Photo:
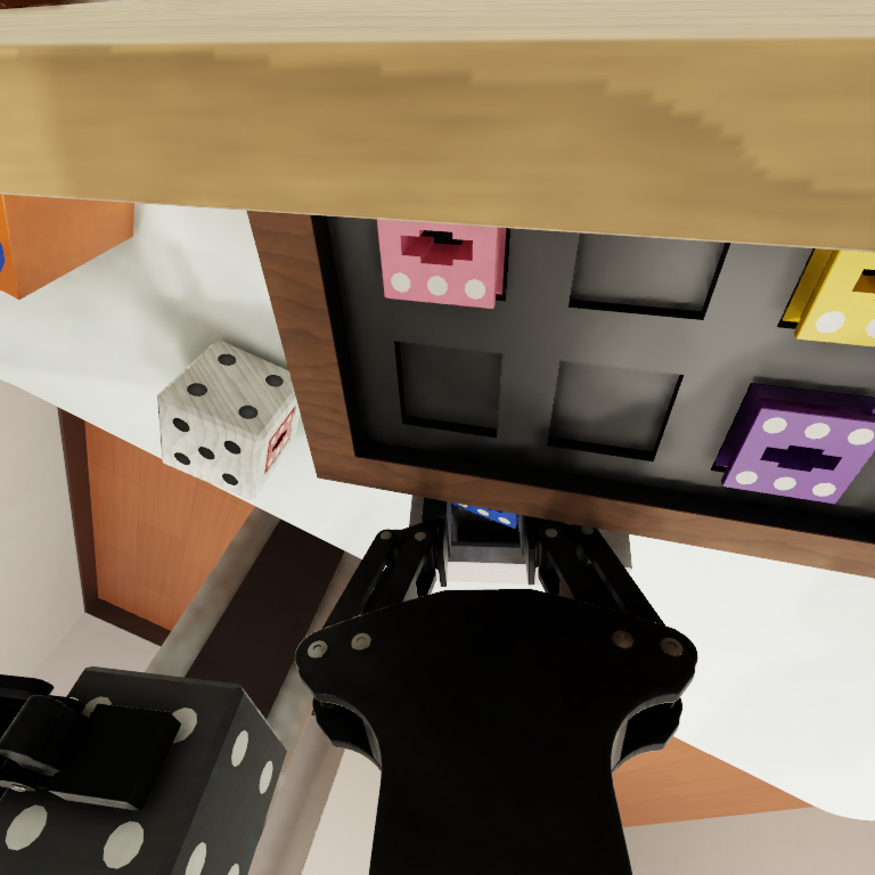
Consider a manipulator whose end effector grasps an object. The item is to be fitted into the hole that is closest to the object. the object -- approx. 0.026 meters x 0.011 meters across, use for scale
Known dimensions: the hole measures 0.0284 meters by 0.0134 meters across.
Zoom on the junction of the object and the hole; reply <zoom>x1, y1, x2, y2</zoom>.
<zoom>410, 440, 560, 590</zoom>
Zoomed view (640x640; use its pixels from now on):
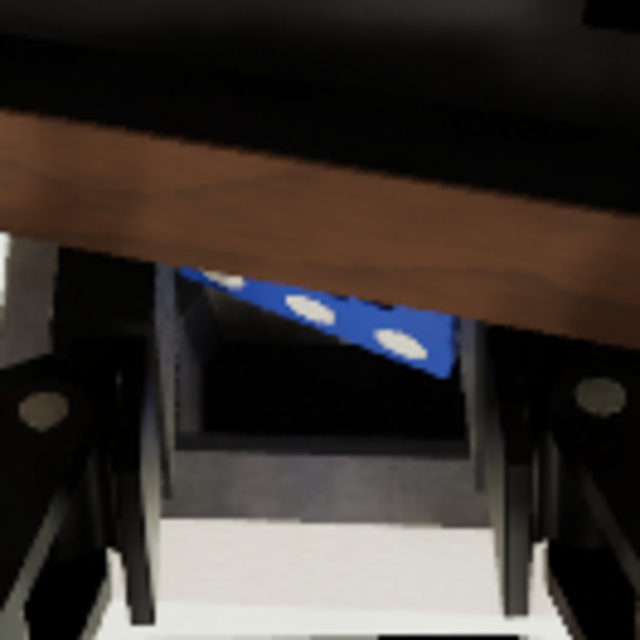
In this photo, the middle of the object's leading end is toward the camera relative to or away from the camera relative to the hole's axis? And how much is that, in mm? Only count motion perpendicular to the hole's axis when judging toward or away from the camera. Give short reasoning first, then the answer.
Leading end at (333, 277), hole at (336, 362)
Gap along the axis ≈ 3.5 mm
Pushed straight in, it lands at (336, 290)
Its miss has a component of 69.9 px away from the camera
Scale that way ≈ 10.83 px/mm
Offset = 69.9 / 10.83 = 6.5 mm
=> 6.5 mm away
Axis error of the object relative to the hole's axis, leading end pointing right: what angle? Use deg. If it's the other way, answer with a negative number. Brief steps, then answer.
Leading end at (333, 277)
10 mm back along its center line: (332, 231)
If it were straight, that would be at (324, 237)
The difference has a component of 8.4 px right
At about 11.92 px/mm, that's 8.4 / 11.92 = 0.7 mm
Its tail end leans asin(0.7 / 10) = 4° that way, so its leading end points left
=> -4
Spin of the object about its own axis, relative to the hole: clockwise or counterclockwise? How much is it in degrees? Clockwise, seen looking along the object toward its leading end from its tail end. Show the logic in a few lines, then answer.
Across its leading end, its midline runs from (198, 226) to (473, 331)
Matched to the hole, that would run from (186, 272) to (482, 283)
So it's rolled about 20° clockwise
=> 20° clockwise
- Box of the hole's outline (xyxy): [178, 287, 499, 440]
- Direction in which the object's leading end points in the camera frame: [0.09, 0.50, 0.86]
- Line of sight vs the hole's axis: 18°
